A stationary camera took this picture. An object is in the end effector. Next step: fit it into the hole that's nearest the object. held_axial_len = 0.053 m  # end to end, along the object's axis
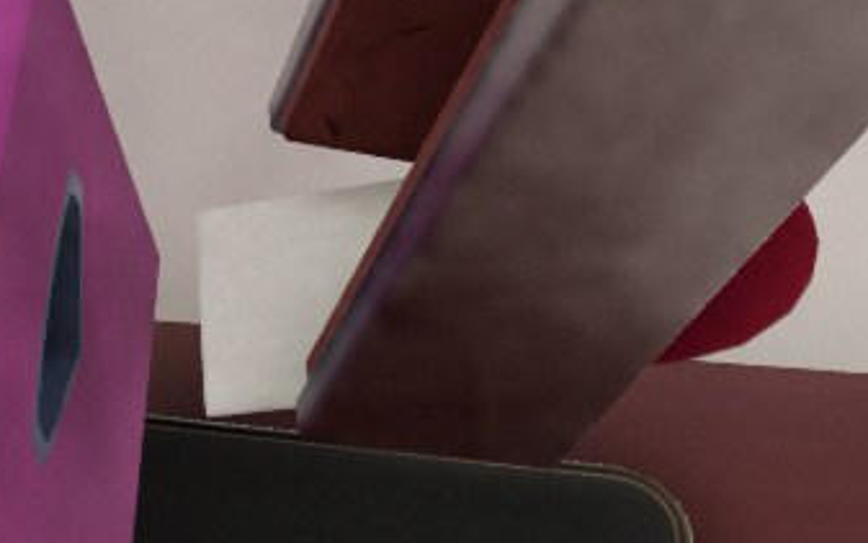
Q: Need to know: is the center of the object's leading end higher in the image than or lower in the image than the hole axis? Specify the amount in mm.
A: lower, 0.4 mm
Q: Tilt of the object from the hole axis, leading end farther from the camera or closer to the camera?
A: closer
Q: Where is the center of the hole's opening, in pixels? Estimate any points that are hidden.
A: (65, 321)
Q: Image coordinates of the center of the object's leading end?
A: (202, 314)
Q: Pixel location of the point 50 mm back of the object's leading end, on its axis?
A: (772, 236)
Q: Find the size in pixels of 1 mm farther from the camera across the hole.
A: 2.9
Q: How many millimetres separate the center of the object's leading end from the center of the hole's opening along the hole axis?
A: 13.4 mm
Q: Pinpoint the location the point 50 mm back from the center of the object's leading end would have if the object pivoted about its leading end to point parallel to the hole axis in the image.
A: (786, 268)
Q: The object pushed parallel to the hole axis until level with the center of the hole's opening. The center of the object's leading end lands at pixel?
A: (65, 325)
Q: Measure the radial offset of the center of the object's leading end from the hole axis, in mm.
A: 0.4 mm
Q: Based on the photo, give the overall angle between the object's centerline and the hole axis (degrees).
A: 6°
